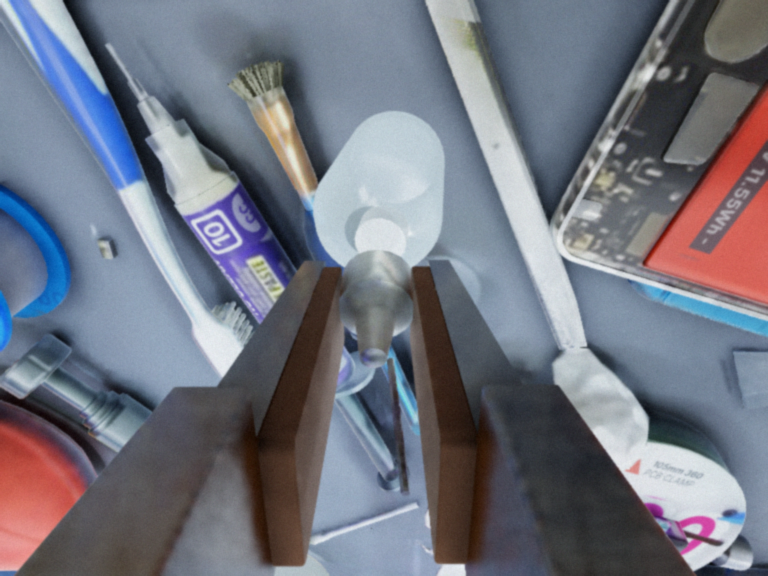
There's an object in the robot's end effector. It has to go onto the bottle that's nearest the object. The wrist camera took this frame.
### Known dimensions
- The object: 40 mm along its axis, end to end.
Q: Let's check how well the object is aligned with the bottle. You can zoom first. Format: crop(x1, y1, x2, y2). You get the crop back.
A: crop(210, 200, 500, 490)
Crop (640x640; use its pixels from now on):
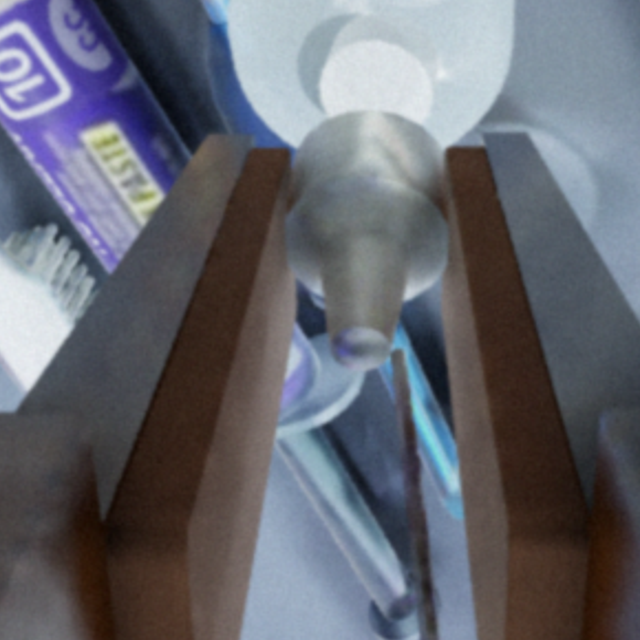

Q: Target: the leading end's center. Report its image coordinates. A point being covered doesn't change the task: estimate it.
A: (370, 175)

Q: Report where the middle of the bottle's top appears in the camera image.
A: (376, 93)

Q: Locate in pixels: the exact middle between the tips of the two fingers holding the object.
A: (368, 229)

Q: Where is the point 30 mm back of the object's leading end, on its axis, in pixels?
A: (353, 473)

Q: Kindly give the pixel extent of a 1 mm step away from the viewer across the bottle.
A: 10.5

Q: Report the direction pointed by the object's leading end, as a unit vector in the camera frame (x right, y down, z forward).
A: [0.02, -0.60, 0.80]

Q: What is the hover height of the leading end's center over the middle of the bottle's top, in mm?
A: 5.2 mm

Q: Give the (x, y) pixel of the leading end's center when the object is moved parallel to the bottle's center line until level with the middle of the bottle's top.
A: (377, 144)

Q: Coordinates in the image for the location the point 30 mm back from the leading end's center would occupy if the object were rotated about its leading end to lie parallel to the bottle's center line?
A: (307, 446)

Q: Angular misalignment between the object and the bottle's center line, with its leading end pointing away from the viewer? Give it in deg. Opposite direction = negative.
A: -3

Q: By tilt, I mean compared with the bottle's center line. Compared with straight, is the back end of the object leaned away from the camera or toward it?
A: Away from the camera

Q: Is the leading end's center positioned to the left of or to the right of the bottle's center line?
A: Right

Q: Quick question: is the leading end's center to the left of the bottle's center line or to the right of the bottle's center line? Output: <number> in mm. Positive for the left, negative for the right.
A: -1.1

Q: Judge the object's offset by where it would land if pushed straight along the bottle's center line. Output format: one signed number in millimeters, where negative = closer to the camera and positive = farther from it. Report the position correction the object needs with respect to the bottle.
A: -4.9
